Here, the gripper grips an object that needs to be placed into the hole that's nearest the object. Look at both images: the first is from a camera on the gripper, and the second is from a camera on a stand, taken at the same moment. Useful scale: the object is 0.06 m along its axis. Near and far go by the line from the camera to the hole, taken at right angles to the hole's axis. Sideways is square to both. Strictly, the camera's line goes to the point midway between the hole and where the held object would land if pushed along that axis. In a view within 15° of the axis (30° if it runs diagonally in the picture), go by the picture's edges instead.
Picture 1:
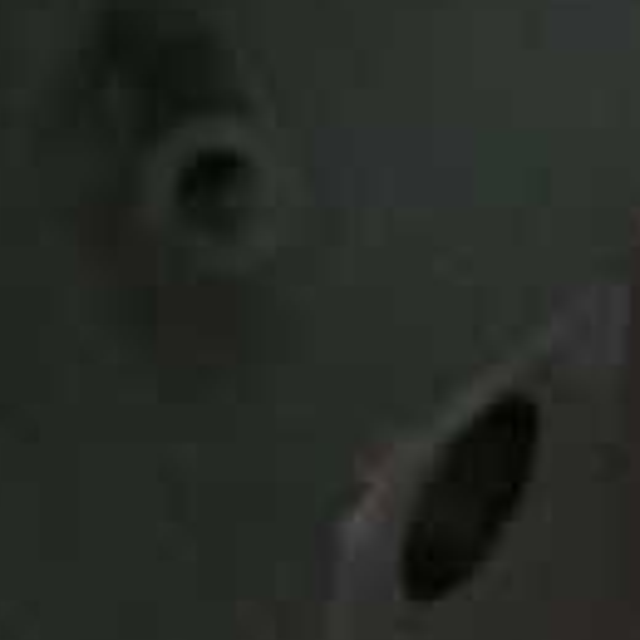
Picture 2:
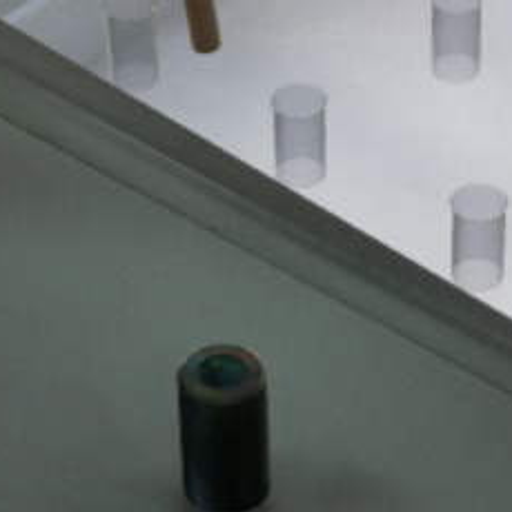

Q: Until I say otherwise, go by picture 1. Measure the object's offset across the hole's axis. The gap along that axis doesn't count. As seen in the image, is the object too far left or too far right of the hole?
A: Too far right
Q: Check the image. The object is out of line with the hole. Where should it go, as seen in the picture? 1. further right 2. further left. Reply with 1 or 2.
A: 2
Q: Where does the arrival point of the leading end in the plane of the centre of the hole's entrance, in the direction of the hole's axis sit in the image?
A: x=250, y=180
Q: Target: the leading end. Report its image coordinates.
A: x=378, y=451
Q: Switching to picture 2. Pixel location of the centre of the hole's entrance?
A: x=222, y=371
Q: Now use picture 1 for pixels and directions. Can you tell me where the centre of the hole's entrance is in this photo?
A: x=218, y=193
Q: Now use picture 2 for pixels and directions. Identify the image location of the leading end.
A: x=207, y=47
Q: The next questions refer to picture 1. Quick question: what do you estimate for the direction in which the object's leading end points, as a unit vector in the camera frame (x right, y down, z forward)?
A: [-0.29, -0.16, 0.94]
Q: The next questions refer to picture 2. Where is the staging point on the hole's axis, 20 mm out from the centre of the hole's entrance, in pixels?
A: x=214, y=196
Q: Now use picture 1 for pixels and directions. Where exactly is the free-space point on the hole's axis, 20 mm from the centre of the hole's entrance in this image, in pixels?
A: x=283, y=339
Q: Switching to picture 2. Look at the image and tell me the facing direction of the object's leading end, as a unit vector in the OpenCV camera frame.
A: [0.11, 0.82, 0.56]
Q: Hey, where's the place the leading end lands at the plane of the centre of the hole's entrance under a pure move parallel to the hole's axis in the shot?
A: x=221, y=358
